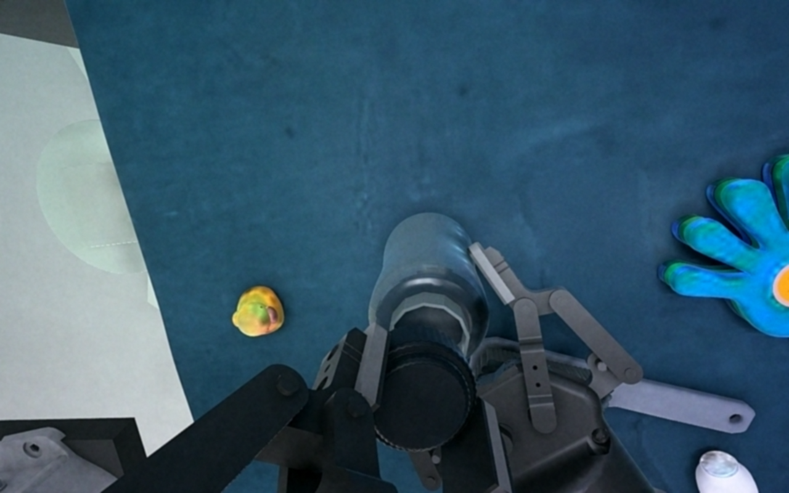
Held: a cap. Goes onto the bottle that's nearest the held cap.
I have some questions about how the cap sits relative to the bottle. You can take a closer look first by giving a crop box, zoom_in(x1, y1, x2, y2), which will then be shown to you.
zoom_in(320, 290, 500, 470)
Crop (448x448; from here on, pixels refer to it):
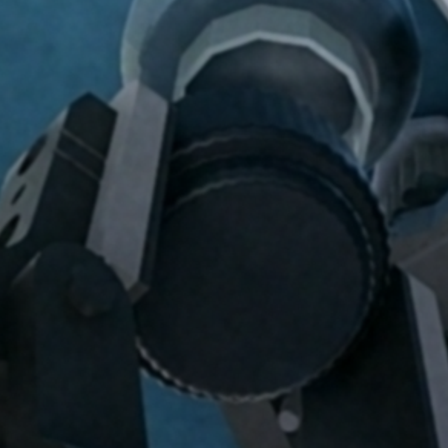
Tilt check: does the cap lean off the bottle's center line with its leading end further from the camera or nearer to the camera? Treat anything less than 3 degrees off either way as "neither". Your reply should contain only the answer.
further
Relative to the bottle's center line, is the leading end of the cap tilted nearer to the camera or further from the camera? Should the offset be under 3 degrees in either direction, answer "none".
further
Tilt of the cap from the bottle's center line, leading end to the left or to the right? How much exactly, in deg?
left, 9 degrees
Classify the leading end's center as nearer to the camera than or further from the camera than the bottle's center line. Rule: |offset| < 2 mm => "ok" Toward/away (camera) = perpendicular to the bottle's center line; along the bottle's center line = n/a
ok
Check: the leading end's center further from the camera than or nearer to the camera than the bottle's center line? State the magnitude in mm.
nearer, 0.3 mm
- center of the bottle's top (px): (268, 124)
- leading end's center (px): (230, 215)
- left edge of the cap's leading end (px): (91, 215)
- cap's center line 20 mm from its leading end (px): (248, 289)
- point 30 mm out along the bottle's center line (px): (266, 225)
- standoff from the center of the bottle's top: 28.6 mm
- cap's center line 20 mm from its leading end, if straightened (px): (223, 303)
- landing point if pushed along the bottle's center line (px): (237, 121)
